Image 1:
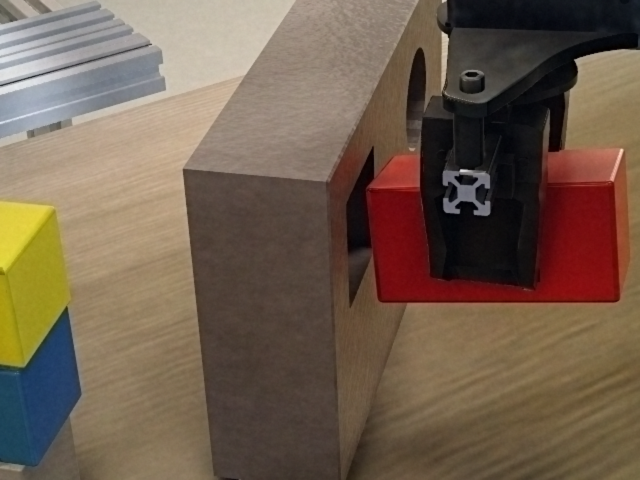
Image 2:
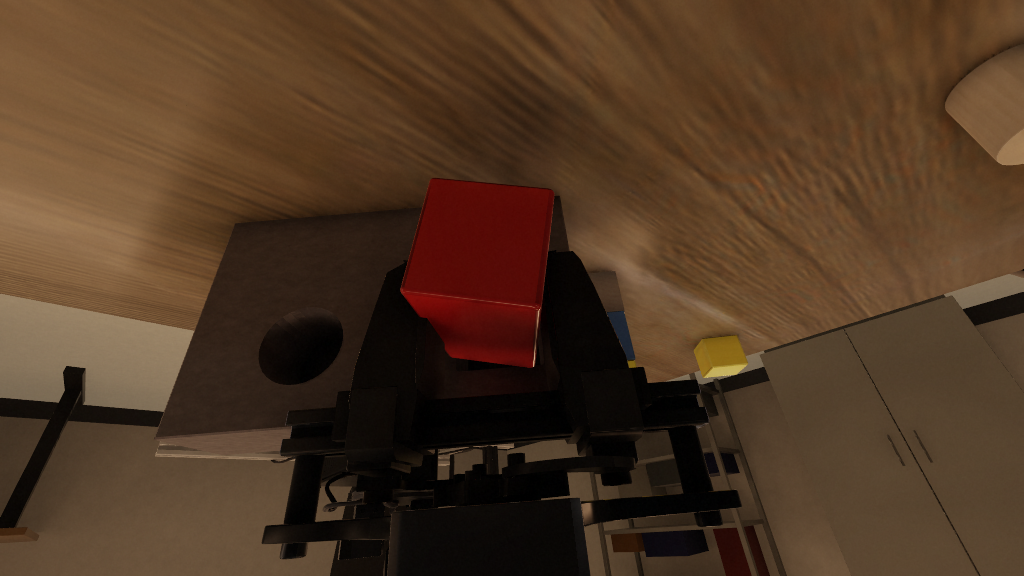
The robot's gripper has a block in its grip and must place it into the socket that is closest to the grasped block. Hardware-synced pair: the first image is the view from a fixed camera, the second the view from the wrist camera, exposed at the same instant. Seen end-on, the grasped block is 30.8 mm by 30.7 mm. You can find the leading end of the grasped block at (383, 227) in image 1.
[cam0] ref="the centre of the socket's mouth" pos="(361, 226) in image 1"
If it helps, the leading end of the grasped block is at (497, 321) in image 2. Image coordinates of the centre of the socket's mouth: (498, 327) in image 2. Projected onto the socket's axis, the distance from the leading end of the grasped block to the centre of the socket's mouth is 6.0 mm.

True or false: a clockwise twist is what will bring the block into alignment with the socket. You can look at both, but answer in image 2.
False

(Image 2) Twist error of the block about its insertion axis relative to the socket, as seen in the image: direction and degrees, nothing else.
clockwise 12.2°

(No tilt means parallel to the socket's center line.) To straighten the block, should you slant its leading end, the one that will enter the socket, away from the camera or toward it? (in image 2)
toward

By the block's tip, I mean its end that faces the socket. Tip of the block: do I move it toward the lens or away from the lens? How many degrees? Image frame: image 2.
Toward the lens, 7.8°

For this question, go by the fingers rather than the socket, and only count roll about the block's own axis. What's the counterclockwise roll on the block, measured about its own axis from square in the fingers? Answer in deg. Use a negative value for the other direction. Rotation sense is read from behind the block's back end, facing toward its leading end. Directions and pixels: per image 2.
-12.1

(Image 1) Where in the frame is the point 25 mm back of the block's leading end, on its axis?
(478, 225)

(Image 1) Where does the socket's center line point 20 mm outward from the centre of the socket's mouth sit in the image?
(437, 233)

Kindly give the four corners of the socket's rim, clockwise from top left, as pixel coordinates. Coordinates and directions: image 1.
(373, 143), (375, 246), (349, 310), (346, 204)

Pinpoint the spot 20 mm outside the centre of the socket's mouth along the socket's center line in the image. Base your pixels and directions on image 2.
(493, 302)

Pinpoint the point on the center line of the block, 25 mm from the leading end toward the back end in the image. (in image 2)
(492, 296)

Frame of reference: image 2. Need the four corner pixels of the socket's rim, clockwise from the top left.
(456, 294), (536, 288), (544, 364), (456, 371)

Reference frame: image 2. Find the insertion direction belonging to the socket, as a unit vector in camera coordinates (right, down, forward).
[0.05, 0.51, 0.86]

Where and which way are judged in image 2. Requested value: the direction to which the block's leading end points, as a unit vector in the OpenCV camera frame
[0.03, 0.39, 0.92]

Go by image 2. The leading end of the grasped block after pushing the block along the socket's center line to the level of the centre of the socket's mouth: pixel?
(499, 328)

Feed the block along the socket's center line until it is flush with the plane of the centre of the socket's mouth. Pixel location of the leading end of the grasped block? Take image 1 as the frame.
(361, 225)

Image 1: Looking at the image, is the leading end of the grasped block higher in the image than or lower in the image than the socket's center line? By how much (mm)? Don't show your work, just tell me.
0.3 mm higher

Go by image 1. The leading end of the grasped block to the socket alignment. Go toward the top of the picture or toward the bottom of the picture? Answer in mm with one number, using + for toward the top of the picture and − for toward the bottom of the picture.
-0.3
